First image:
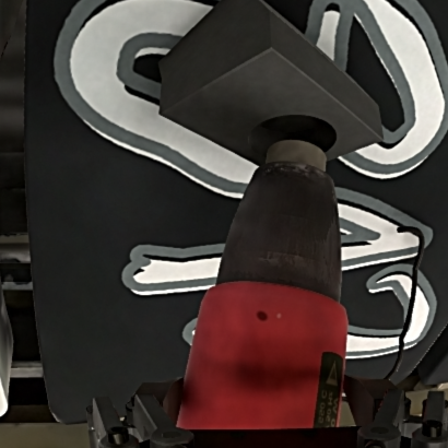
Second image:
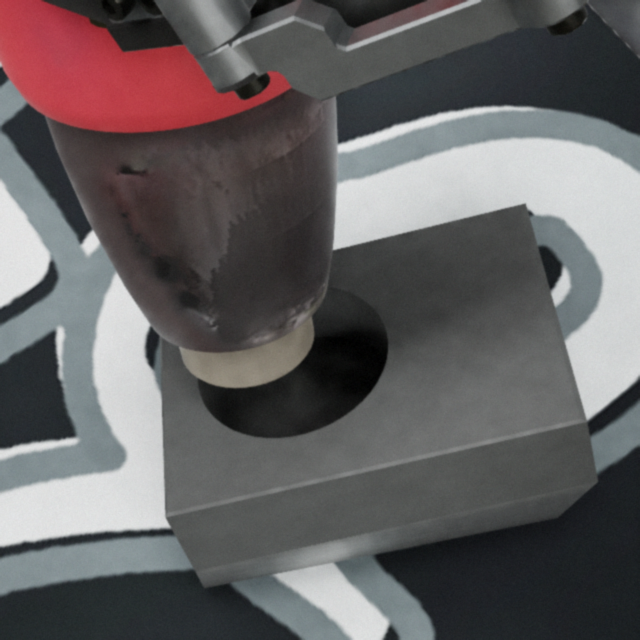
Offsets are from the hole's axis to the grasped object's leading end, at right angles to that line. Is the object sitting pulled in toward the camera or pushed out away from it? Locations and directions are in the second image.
Pushed out away from the camera, 6.3 mm.

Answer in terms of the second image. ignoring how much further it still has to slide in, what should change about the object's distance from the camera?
make it closer

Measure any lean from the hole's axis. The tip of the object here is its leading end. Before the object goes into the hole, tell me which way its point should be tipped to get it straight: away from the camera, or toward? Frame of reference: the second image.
Away

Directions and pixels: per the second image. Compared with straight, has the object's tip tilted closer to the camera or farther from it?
Closer to the camera.

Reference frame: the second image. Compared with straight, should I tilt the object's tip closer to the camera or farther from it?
Farther from the camera.

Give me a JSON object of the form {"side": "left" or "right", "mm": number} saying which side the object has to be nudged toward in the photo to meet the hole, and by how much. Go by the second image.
{"side": "right", "mm": 8.2}

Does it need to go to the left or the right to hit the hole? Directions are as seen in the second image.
right

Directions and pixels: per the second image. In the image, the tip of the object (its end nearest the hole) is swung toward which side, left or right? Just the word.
left

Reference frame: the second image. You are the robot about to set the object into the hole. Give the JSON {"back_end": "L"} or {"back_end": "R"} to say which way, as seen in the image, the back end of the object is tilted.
{"back_end": "R"}

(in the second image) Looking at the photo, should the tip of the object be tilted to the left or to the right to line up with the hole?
To the right.
